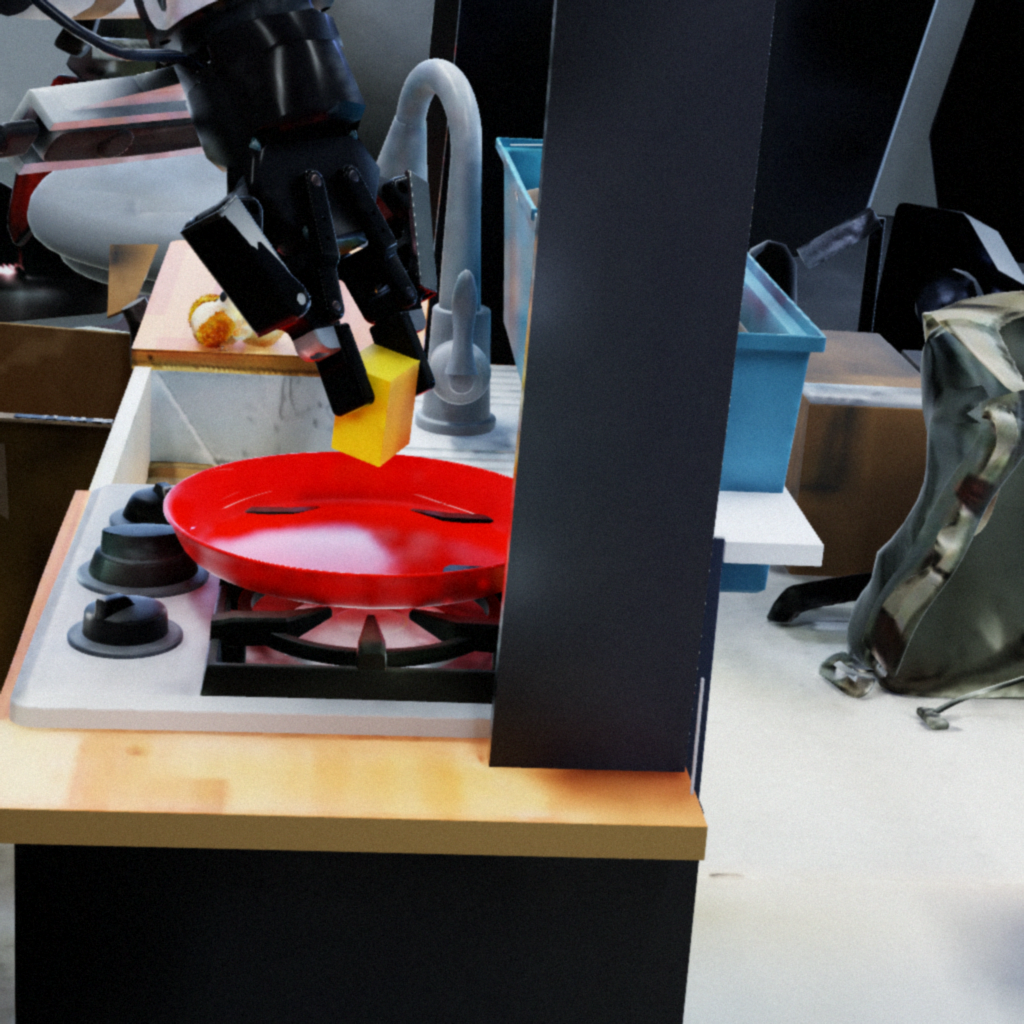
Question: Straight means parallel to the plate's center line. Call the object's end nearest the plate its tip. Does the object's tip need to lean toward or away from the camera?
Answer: It needs to lean toward the camera.

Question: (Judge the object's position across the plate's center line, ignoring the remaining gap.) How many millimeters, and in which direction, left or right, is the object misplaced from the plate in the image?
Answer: 0.7 mm, right

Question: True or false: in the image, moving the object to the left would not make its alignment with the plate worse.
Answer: True

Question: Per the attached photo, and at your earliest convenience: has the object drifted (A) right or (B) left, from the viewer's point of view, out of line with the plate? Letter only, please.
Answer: A

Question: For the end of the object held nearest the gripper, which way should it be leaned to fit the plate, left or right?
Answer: left

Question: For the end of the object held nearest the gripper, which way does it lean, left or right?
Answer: right
